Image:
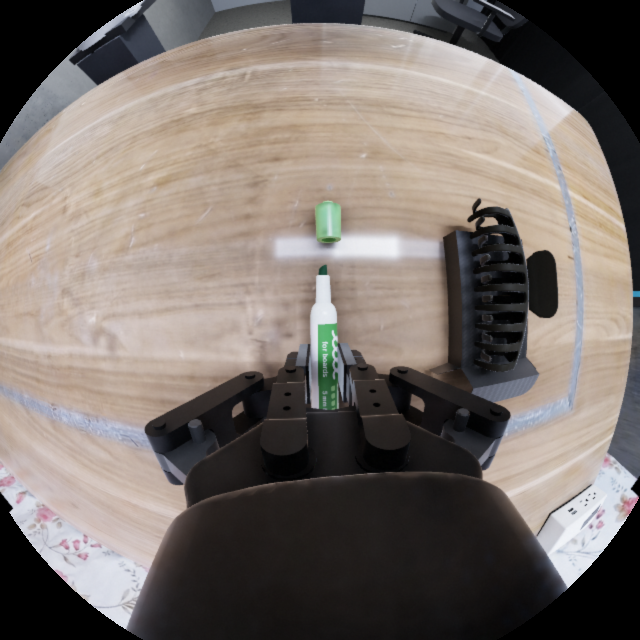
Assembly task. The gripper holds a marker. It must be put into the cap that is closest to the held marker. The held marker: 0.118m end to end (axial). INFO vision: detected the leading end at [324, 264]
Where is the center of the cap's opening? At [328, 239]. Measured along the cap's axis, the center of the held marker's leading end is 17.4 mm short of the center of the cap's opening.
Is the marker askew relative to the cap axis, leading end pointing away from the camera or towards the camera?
towards
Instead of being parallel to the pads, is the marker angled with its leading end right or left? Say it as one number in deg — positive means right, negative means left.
0
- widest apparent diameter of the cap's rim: 15 px
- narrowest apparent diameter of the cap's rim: 4 px
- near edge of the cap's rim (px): [328, 237]
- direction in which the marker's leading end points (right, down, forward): [-0.02, -1.00, -0.10]
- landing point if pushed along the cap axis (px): [323, 236]
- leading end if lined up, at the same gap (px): [329, 266]
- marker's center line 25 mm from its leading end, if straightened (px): [324, 306]
